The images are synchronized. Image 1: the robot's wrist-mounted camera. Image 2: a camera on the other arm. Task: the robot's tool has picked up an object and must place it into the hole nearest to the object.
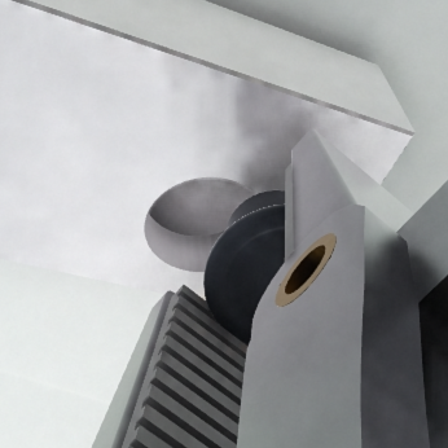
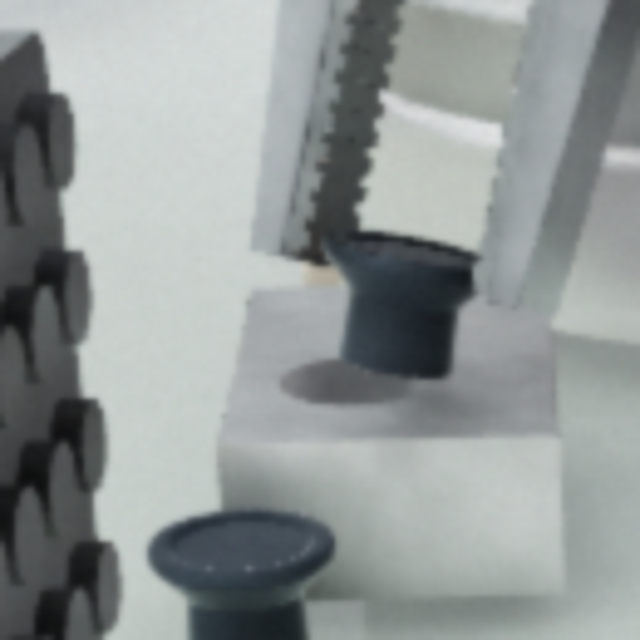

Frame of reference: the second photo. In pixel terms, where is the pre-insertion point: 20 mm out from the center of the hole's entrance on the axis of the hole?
[346, 248]

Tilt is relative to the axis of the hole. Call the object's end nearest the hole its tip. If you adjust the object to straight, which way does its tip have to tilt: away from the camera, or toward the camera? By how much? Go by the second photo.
Away from the camera, 8 degrees

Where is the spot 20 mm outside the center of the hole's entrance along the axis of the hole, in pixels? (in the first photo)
[218, 309]

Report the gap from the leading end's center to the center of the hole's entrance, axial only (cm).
0.54

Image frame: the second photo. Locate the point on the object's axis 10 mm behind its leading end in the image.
[404, 297]

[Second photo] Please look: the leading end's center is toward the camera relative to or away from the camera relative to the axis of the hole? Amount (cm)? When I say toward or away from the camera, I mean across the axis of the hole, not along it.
0.95 cm toward

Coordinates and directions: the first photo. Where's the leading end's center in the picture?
[273, 233]

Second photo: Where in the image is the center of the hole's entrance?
[354, 380]

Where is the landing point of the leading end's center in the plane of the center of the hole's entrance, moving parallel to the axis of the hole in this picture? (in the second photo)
[396, 401]

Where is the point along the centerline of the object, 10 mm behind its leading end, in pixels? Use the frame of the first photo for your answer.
[281, 261]

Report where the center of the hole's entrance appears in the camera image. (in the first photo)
[206, 227]

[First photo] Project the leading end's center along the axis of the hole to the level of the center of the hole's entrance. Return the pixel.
[268, 213]

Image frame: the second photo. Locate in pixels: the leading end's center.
[394, 365]

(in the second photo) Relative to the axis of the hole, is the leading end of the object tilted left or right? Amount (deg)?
12° left

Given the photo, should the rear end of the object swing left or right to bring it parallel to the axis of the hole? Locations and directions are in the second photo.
left
